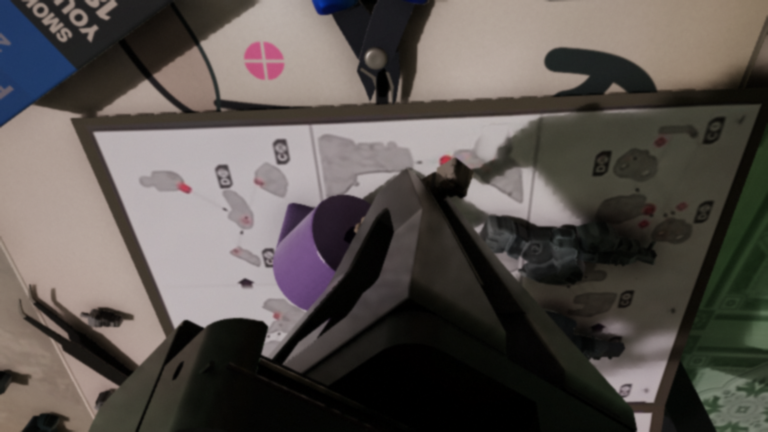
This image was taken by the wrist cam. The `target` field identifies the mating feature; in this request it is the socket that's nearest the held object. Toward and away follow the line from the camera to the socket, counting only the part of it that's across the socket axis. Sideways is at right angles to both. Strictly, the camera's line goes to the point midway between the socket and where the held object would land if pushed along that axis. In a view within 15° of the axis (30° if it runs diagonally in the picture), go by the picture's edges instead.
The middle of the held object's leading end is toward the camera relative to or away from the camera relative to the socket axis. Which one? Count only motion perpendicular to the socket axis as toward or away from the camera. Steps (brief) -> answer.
Leading end at (364, 229), socket at (355, 237)
Gap along the axis ≈ 9.4 mm
Pushed straight in, it lands at (349, 240)
Its miss has a component of 6.8 px toward the camera
Scale that way ≈ 2.33 px/mm
Offset = 6.8 / 2.33 = 2.9 mm
Final answer: toward
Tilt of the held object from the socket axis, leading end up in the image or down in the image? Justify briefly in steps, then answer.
Leading end at (364, 229)
30 mm back along its center line: (425, 193)
If it were straight, that would be at (419, 184)
The difference has a component of 11.1 px down in the image
At about 3.59 px/mm, that's 11.1 / 3.59 = 3.1 mm
Its back end leans asin(3.1 / 30) = 6° that way, so its leading end points up in the image
Final answer: up
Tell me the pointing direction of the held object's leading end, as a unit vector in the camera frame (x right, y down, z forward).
[-0.60, 0.35, 0.73]
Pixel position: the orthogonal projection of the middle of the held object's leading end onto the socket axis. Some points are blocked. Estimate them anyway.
(369, 225)
